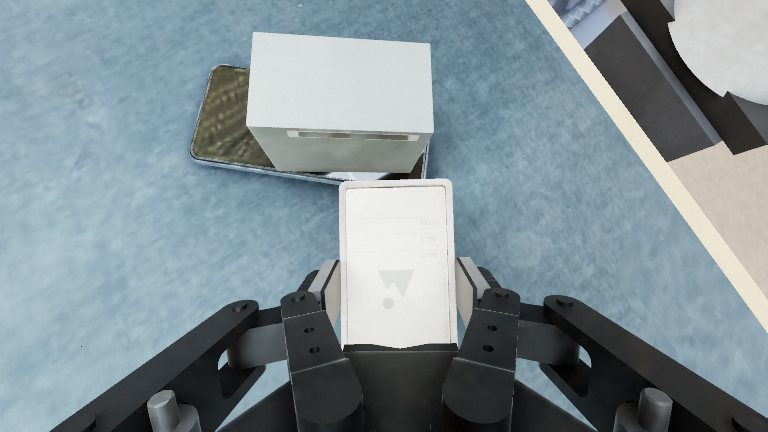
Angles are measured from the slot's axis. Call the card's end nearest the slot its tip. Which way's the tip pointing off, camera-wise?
Toward the camera.

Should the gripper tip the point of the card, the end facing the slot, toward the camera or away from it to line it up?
Away from it

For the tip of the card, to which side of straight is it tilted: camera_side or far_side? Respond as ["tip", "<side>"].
["tip", "camera_side"]

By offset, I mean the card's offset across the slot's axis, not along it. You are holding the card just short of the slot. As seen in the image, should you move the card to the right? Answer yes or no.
No
